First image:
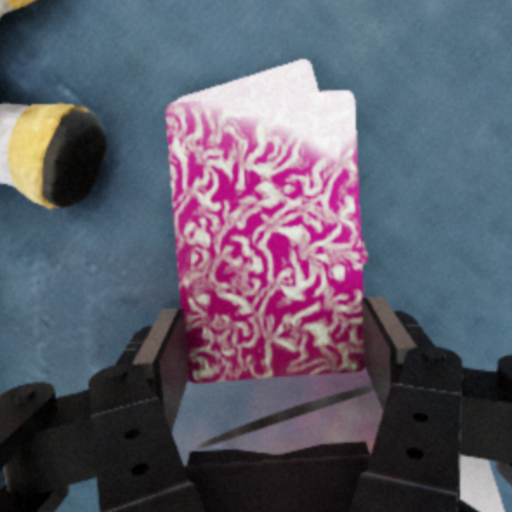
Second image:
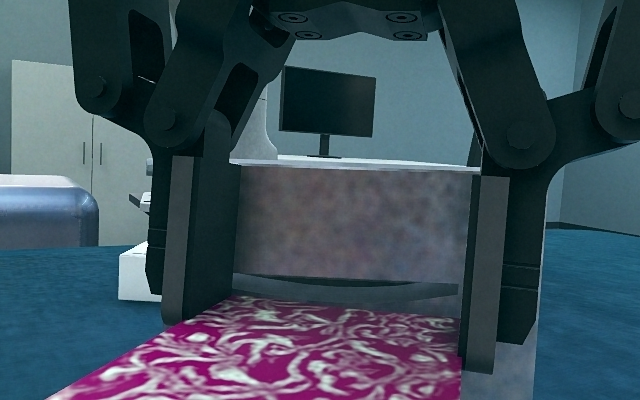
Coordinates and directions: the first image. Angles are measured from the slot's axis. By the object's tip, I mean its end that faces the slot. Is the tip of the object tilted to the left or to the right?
The tip is tilted to the left.

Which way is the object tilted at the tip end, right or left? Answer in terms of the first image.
Left

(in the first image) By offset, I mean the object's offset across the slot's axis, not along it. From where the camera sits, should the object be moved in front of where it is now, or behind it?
in front
